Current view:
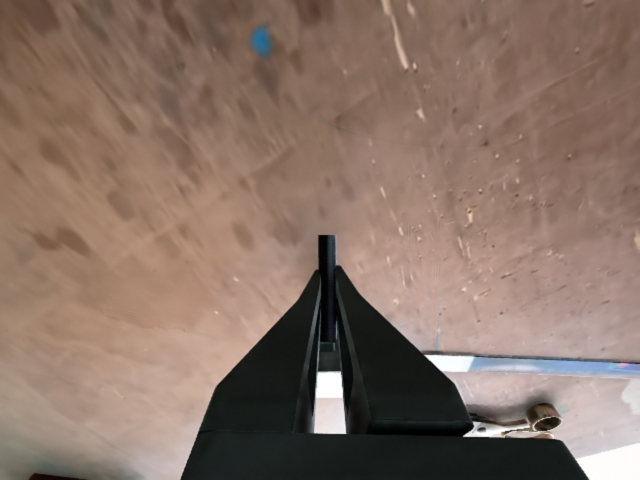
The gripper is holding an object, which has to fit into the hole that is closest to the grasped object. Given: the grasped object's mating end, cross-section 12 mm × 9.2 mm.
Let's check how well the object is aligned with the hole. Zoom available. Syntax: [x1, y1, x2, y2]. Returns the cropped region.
[270, 260, 410, 400]
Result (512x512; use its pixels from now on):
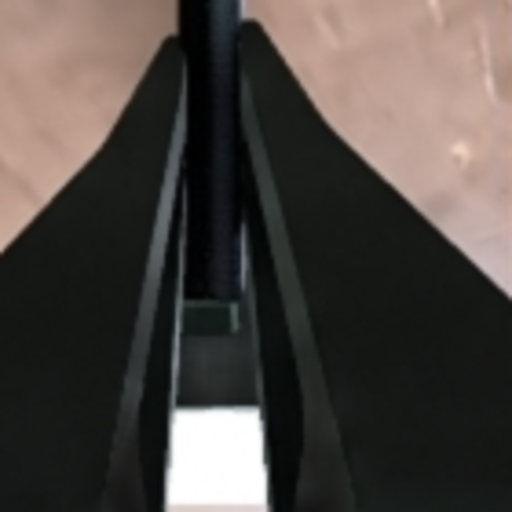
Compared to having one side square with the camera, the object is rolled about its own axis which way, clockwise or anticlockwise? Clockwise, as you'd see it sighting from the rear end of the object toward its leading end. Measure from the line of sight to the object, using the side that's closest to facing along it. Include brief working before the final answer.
Across its leading end, its midline runs from (183, 278) to (243, 282)
Square to the camera, that would run from (183, 280) to (244, 280)
So it's rolled about 6° clockwise
So: clockwise
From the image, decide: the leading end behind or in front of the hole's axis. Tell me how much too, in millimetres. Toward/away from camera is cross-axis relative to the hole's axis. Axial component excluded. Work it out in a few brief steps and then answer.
Leading end at (213, 280), hole at (203, 293)
Gap along the axis ≈ 3.9 mm
Pushed straight in, it lands at (213, 293)
Its miss has a component of 0.0 px toward the viewer
Scale that way ≈ 6.4 px/mm
Offset = 0.0 / 6.4 = 0.0 mm
So: 0.0 mm
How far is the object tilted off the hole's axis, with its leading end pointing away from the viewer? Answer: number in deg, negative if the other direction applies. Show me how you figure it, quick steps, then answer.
If it were straight, the object would be seen about 27° from end-on
It's seen about 62° from end-on
Its rear end leans 62 - 27 = 35° away from the viewer, so its leading end points toward the viewer
So: -35
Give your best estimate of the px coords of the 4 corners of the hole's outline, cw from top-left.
(171, 254), (233, 252), (239, 335), (171, 336)
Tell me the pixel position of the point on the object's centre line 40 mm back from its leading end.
(211, 20)
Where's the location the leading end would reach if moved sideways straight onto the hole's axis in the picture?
(203, 280)
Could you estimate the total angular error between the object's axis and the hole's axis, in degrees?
35°
